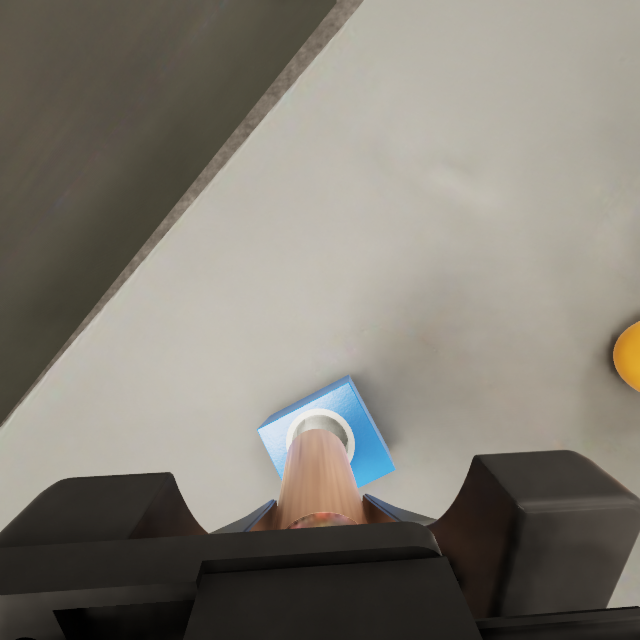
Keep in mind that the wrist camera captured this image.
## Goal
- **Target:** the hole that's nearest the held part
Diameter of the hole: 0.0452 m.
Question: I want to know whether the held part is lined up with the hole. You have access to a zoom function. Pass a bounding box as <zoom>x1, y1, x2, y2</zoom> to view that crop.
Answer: <zoom>220, 370, 420, 570</zoom>
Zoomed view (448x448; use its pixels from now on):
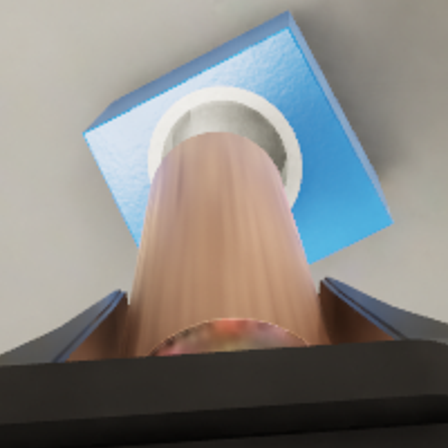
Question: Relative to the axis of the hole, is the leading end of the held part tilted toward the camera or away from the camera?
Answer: away
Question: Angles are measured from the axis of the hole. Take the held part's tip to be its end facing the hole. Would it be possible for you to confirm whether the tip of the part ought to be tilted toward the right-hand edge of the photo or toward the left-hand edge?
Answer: It ought to be tilted toward the right-hand edge.
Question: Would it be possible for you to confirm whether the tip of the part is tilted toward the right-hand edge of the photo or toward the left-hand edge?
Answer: It is tilted toward the left-hand edge.
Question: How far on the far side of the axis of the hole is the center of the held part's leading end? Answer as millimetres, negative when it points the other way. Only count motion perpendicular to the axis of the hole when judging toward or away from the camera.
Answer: 4.1
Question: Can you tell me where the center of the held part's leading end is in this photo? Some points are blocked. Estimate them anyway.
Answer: (216, 199)
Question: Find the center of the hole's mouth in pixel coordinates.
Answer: (223, 164)
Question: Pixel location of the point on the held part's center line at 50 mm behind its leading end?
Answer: (222, 292)
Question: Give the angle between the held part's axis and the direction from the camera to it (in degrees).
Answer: 23.9 degrees
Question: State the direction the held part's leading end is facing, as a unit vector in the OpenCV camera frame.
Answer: [-0.04, 0.05, 1.00]
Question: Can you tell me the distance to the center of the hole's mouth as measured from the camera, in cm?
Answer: 24.1 cm
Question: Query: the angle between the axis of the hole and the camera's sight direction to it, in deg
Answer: 21.9 degrees
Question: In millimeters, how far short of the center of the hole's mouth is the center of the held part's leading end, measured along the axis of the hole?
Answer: 18.3 mm
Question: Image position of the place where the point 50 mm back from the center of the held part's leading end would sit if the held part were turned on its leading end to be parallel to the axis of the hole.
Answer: (193, 291)
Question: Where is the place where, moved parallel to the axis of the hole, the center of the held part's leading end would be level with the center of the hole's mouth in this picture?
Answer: (222, 176)
